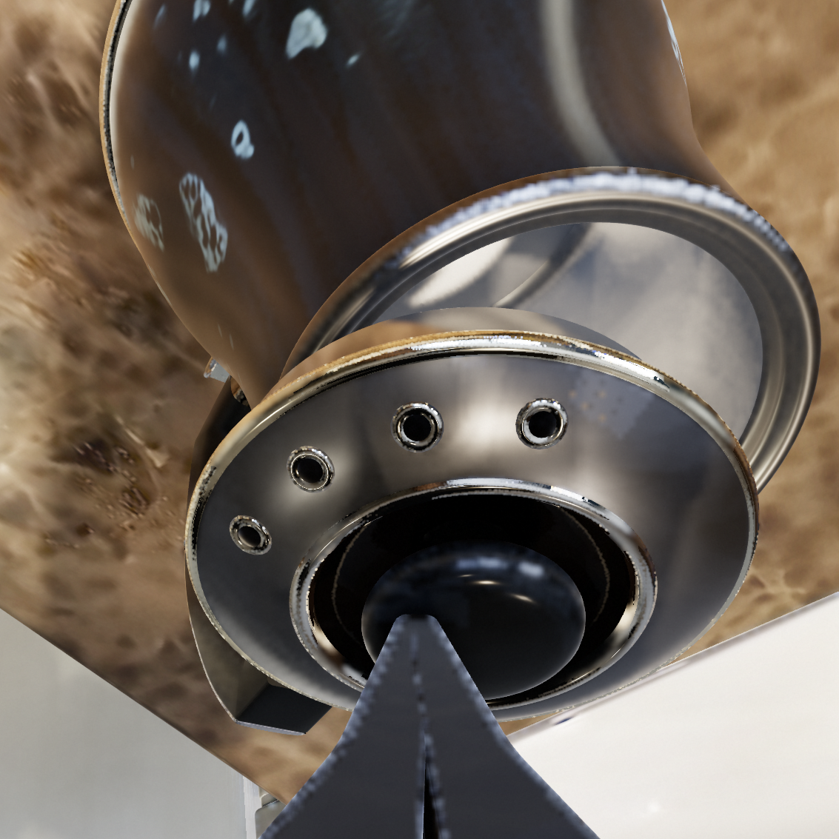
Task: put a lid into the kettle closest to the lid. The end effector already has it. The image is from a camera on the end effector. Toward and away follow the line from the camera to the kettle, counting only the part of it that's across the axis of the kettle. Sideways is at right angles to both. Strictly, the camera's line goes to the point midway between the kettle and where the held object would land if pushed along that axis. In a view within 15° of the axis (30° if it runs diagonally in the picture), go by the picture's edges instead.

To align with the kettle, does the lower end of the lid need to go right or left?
Right
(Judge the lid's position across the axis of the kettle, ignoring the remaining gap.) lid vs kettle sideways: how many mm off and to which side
16.1 mm, left
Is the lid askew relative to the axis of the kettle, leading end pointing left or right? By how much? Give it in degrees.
Right, 10°
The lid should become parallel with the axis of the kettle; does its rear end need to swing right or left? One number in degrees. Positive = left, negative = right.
-10
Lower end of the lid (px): (459,498)
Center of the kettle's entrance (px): (551,452)
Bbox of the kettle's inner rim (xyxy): [292, 206, 802, 618]
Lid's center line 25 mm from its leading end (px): (473,631)
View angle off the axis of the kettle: 46°
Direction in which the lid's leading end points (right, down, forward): [0.01, -0.65, 0.76]
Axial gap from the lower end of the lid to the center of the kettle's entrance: 6.7 mm
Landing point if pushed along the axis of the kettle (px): (448,469)
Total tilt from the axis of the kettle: 10°
